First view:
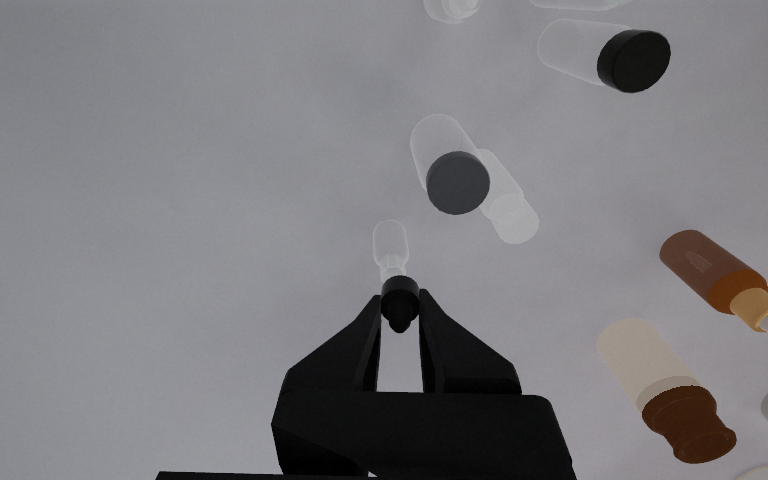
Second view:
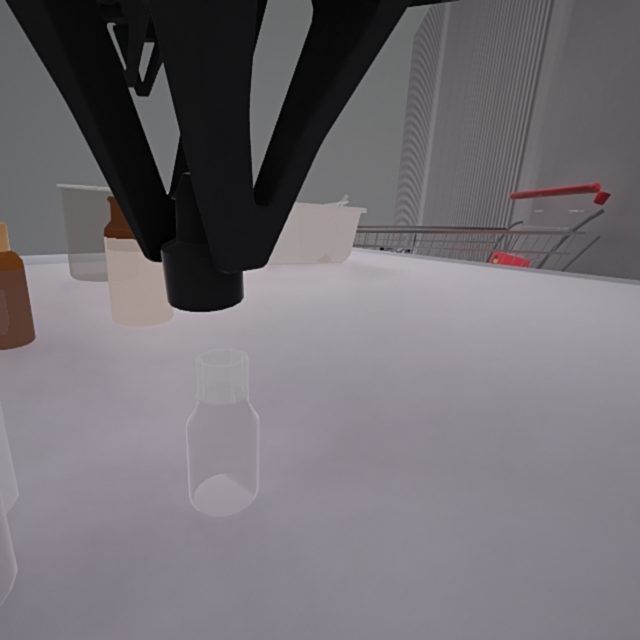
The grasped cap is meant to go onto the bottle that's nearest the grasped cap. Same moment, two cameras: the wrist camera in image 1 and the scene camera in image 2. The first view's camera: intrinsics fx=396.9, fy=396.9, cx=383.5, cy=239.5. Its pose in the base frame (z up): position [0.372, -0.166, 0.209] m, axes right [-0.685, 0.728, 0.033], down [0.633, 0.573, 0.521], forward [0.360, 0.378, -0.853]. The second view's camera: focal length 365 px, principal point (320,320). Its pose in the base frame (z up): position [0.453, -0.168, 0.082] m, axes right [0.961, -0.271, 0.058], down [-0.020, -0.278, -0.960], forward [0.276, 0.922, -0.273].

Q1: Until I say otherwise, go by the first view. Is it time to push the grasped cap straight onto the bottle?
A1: Not yet. Tilt the grasped cap's rear end 3° right and 9° away from the camera, pivoting on its leading end. Shift the grasped cap 0.26 cm left and 0.23 cm away from the camera. Then push it straight on.

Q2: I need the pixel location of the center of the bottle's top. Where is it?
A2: (393,276)

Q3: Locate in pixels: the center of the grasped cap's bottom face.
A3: (400,292)

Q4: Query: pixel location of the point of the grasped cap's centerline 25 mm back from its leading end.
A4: (400,322)

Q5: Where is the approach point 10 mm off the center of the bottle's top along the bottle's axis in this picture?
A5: (394,288)

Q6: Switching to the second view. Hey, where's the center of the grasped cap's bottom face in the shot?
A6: (206,297)

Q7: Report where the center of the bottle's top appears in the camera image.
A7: (222,357)

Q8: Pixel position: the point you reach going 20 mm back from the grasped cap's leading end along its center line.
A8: (198,216)

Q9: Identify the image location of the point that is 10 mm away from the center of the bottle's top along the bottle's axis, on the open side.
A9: (221,321)

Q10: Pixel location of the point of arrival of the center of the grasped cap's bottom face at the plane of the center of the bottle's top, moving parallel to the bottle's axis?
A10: (208,357)

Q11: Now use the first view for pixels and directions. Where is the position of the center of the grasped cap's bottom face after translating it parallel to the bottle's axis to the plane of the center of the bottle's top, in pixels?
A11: (398,271)
